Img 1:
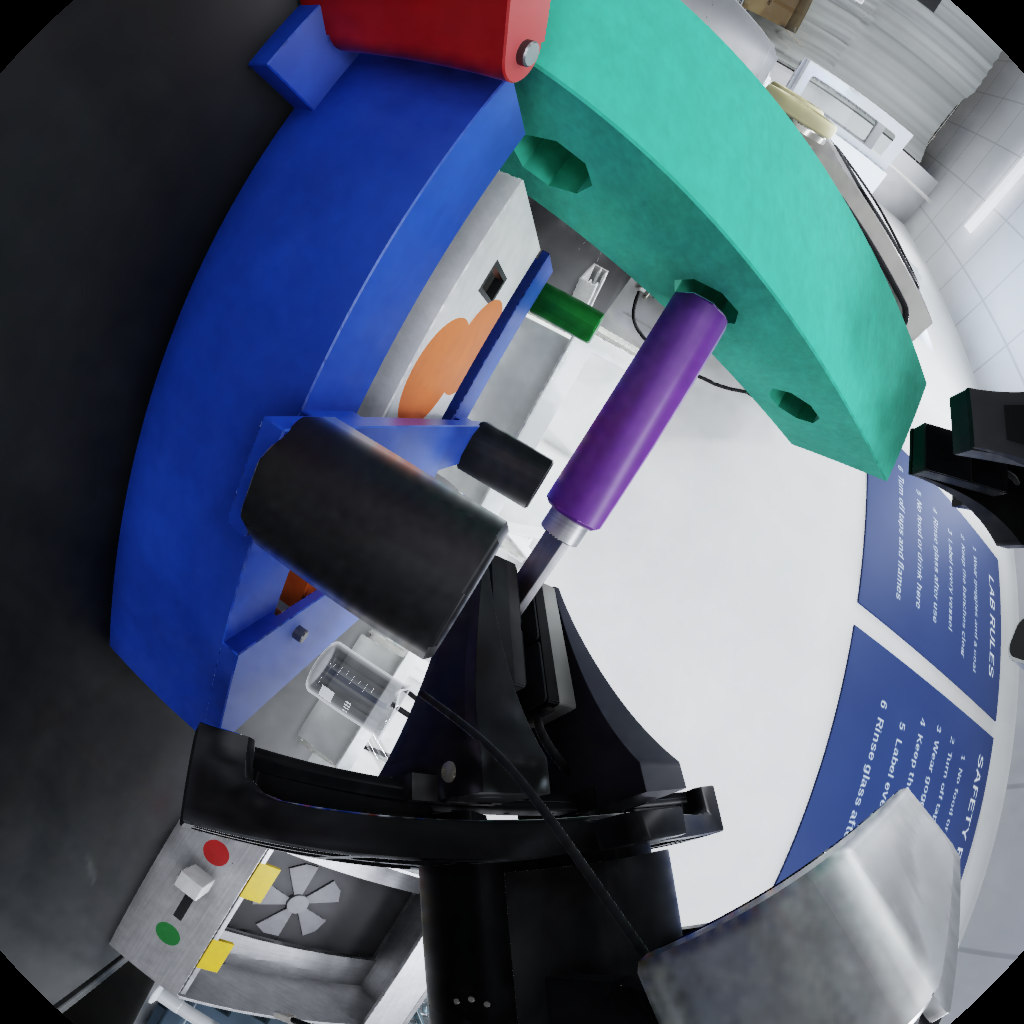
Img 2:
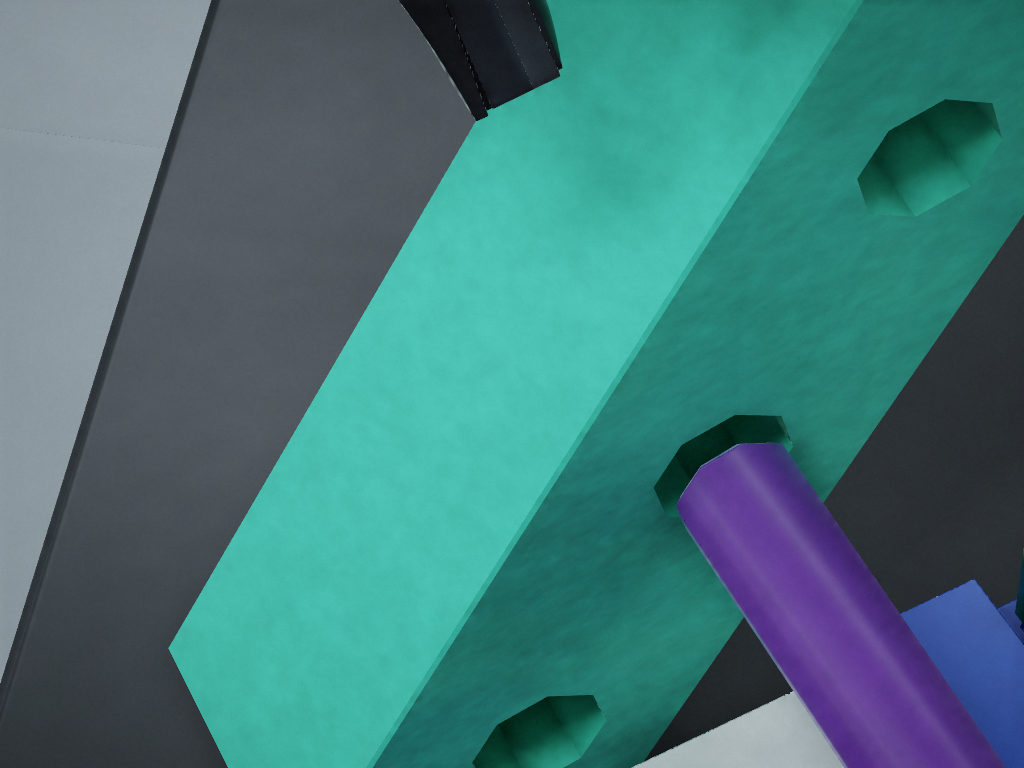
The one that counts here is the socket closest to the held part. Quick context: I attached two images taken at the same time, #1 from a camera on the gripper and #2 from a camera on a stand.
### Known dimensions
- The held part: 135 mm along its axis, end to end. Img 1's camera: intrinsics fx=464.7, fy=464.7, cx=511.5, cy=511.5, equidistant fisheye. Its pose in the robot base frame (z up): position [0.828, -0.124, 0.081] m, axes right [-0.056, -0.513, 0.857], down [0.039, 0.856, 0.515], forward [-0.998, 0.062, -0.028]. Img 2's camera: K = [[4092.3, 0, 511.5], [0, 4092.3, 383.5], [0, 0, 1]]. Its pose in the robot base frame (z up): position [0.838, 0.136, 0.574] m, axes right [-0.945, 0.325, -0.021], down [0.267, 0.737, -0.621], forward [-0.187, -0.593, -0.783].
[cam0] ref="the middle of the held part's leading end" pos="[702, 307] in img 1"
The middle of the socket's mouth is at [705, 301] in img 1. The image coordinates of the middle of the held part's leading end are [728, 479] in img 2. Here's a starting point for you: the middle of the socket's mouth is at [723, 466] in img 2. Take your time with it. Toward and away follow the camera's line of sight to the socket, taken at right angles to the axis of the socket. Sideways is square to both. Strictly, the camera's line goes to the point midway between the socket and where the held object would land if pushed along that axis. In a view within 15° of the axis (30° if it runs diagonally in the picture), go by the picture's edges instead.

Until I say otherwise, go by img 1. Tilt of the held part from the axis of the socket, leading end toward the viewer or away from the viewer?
Toward
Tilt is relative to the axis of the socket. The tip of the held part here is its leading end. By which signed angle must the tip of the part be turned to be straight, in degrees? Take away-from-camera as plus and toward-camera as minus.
+2.3°
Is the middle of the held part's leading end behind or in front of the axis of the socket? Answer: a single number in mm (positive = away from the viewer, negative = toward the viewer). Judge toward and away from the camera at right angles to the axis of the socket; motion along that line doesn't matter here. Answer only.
-0.4
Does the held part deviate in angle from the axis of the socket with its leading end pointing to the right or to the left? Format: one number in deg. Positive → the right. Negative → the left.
1.8
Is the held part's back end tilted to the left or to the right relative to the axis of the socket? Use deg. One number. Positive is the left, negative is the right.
1.8
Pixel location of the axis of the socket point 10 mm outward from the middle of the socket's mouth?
[691, 327]
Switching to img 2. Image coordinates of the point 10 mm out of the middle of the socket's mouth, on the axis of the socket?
[754, 516]
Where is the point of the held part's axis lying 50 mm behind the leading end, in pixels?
[902, 736]
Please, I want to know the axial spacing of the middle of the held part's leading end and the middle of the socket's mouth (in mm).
2.4 mm
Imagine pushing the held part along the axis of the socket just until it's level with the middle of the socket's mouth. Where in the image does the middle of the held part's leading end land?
[721, 467]
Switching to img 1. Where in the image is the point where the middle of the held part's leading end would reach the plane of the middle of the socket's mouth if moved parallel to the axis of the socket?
[706, 301]
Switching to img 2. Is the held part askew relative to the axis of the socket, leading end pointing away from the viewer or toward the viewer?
Toward
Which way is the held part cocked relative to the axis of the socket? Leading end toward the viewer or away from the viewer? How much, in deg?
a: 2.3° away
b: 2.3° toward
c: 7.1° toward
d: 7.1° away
b
